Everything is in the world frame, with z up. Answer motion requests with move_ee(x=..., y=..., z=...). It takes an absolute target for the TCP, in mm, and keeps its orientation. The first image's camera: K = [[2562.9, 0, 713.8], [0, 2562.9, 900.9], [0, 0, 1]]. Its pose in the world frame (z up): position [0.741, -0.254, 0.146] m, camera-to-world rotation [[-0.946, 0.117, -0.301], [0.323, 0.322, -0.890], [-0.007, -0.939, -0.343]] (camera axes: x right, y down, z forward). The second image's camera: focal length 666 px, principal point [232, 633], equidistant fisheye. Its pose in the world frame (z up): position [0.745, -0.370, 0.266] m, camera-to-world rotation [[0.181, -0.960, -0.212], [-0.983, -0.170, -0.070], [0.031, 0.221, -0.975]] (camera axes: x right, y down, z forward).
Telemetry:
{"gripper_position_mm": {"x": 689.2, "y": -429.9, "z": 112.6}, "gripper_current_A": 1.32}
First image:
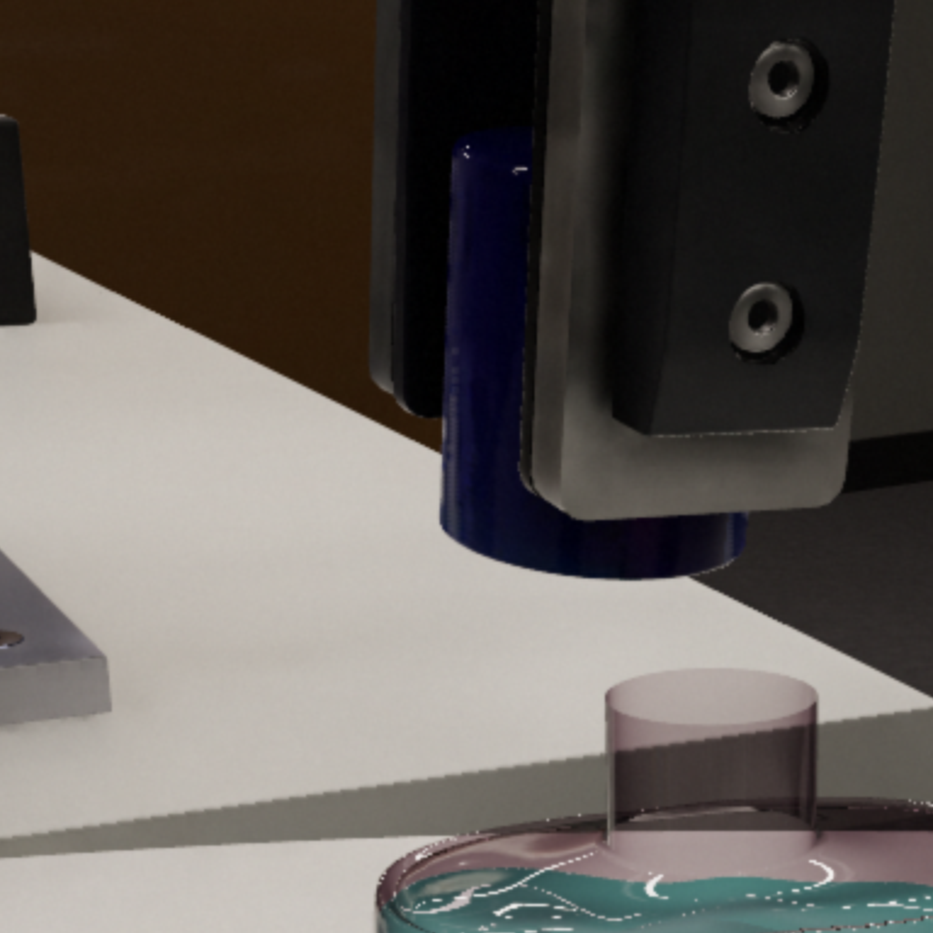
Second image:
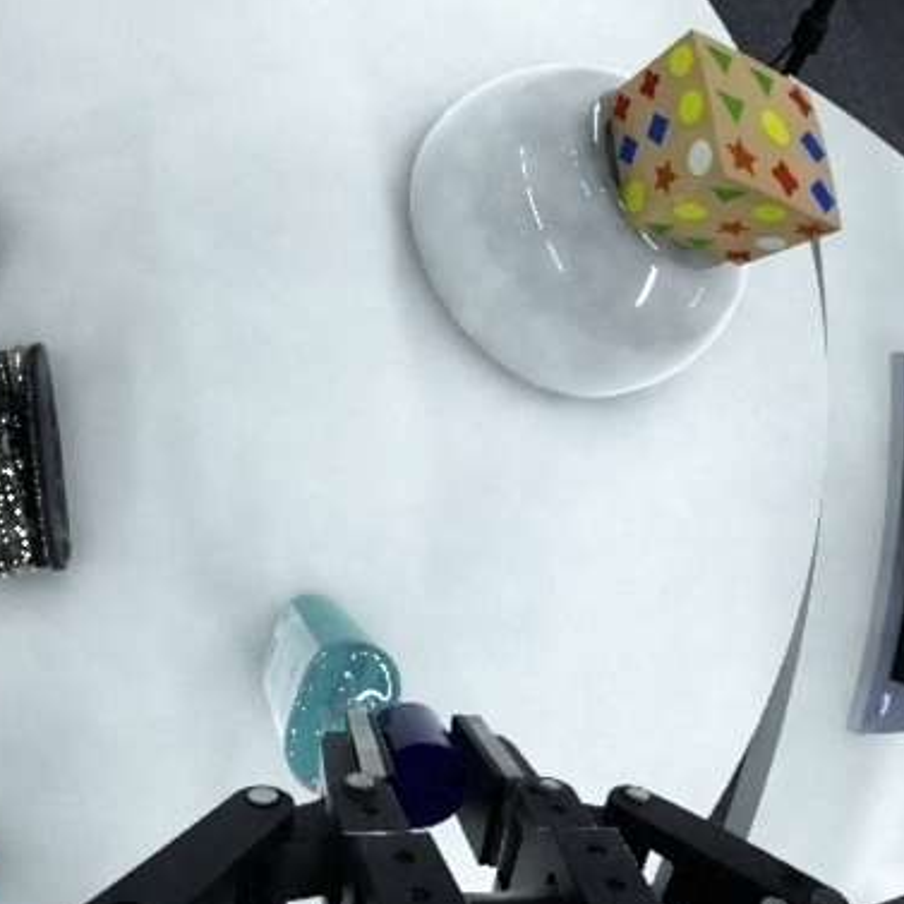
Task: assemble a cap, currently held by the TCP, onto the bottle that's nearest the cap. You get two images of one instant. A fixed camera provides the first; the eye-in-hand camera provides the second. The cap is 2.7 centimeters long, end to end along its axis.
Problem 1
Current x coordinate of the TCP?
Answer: 689.2 mm
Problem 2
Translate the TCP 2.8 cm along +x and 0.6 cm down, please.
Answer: move_ee(x=717.2, y=-429.9, z=106.6)
